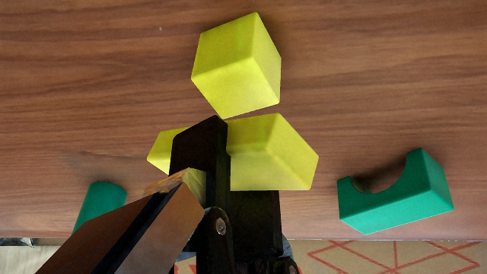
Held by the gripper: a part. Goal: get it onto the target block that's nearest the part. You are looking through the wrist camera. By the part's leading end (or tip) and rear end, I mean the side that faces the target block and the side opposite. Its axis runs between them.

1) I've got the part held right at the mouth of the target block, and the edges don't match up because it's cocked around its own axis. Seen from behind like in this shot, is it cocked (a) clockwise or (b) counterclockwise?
b
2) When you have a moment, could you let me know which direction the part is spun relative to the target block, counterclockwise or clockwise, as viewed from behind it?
Counterclockwise
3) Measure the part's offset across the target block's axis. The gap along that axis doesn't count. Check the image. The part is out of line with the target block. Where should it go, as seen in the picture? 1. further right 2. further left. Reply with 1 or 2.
2
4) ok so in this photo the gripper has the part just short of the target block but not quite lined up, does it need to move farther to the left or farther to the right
farther to the left
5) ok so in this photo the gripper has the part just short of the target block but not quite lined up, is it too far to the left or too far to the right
too far to the right
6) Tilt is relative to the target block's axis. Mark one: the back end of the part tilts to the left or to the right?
left
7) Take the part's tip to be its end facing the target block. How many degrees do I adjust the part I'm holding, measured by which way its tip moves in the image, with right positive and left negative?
-11°
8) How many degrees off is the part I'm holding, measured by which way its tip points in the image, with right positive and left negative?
11°
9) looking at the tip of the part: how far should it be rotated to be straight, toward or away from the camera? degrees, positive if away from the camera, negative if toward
+10°
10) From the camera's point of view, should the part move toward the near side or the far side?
Toward the near side.
